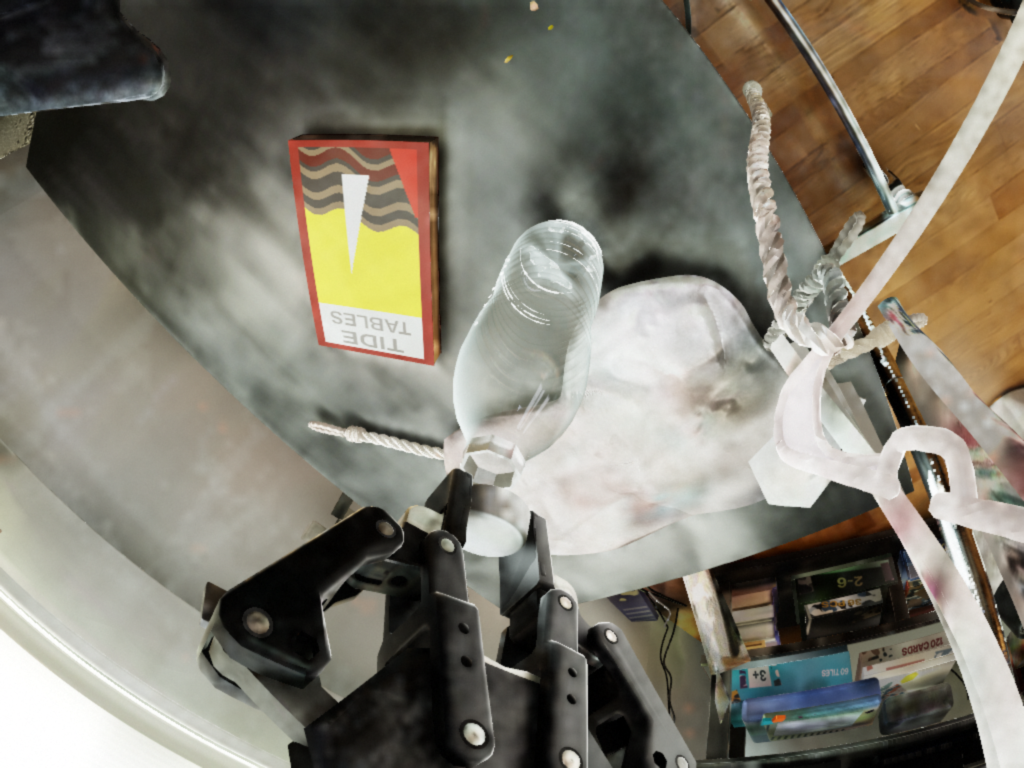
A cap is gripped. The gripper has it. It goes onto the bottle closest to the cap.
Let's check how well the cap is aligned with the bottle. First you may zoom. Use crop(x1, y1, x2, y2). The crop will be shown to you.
crop(410, 400, 560, 550)
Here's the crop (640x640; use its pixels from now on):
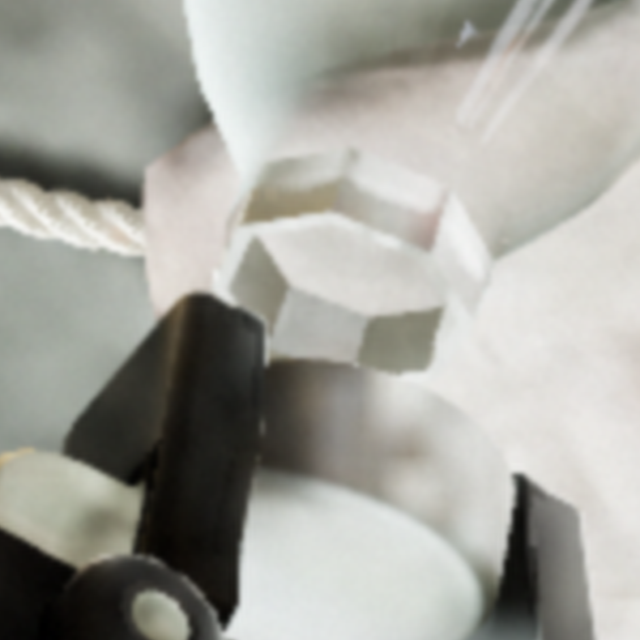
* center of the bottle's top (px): (340,305)
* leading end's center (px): (342,467)
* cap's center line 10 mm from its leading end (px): (319,563)
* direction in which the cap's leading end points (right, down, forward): [0.16, -0.63, 0.76]
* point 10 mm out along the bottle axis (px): (312,388)
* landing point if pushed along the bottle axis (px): (393,306)
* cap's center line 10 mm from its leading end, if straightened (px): (312,561)

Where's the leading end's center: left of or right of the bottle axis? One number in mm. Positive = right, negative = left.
5

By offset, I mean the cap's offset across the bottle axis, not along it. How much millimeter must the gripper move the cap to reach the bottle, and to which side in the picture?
5 mm to the left

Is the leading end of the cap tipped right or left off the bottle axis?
left

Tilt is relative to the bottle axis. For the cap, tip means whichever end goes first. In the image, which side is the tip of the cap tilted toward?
Left

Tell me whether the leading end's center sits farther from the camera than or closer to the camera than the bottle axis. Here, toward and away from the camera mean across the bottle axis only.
closer

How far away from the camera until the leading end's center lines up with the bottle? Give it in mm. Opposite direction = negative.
2
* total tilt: 4°
